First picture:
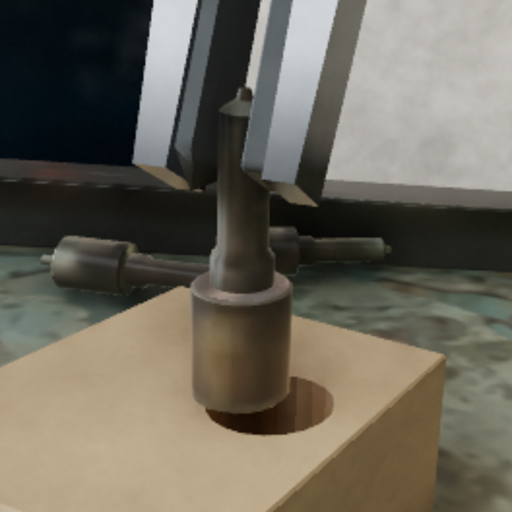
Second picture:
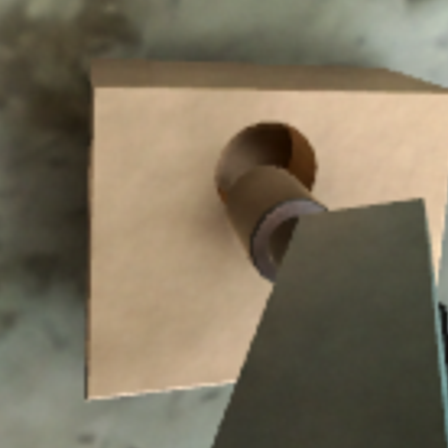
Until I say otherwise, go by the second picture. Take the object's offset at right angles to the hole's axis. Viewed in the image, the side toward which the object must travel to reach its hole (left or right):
Right

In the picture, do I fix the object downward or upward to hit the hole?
Fix it upward in the picture.

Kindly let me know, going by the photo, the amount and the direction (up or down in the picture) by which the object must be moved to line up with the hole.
Up, 5.4 mm
